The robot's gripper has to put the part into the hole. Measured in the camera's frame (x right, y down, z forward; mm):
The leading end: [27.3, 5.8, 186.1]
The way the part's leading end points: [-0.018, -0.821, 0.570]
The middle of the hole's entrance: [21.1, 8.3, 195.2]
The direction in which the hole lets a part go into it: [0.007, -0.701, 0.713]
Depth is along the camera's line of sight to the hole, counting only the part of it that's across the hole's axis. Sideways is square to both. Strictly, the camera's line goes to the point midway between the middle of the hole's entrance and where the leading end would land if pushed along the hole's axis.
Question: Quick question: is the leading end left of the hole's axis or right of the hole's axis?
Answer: Right
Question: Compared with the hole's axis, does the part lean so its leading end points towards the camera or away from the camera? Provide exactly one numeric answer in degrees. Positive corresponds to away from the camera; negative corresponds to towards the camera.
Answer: -10.8
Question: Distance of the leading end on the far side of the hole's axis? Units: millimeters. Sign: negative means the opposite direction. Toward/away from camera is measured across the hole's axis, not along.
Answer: -7.1
